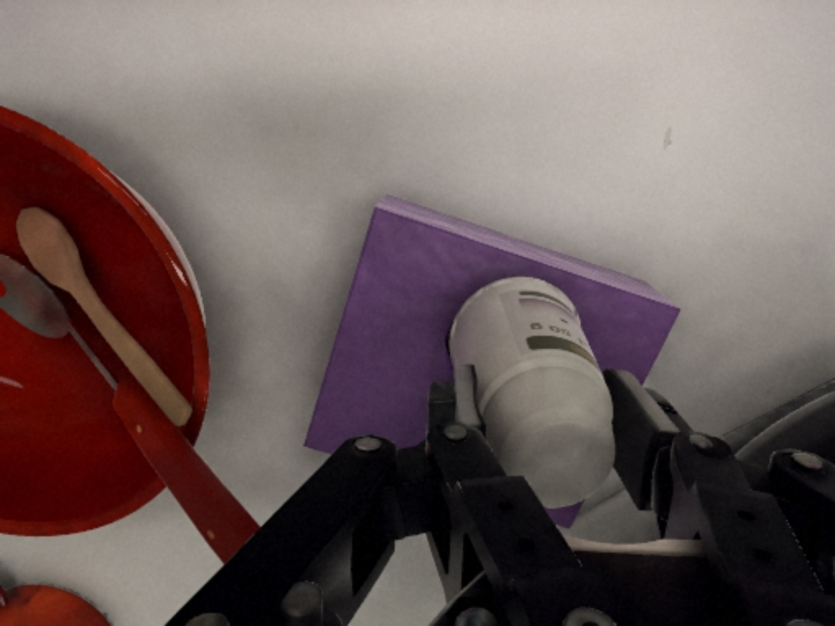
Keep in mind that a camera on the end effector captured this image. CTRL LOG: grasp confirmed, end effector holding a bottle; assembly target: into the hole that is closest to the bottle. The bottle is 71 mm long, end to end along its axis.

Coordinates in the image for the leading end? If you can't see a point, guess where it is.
[514, 339]
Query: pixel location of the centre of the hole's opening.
[508, 353]
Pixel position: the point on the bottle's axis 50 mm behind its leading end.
[540, 417]
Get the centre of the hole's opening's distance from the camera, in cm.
20.5 cm
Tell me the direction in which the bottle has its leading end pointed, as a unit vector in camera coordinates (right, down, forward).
[0.02, -0.37, 0.93]
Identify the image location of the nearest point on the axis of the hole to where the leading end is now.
[510, 358]
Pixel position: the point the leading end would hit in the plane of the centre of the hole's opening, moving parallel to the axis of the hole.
[512, 335]
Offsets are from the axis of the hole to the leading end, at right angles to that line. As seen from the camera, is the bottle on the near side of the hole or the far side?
near
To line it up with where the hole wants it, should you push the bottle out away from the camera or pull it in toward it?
Push out
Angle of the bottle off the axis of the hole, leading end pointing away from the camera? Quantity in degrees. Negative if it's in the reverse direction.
-4
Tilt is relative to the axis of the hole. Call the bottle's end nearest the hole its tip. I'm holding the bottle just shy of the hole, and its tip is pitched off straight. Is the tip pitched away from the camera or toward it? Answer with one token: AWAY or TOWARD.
TOWARD
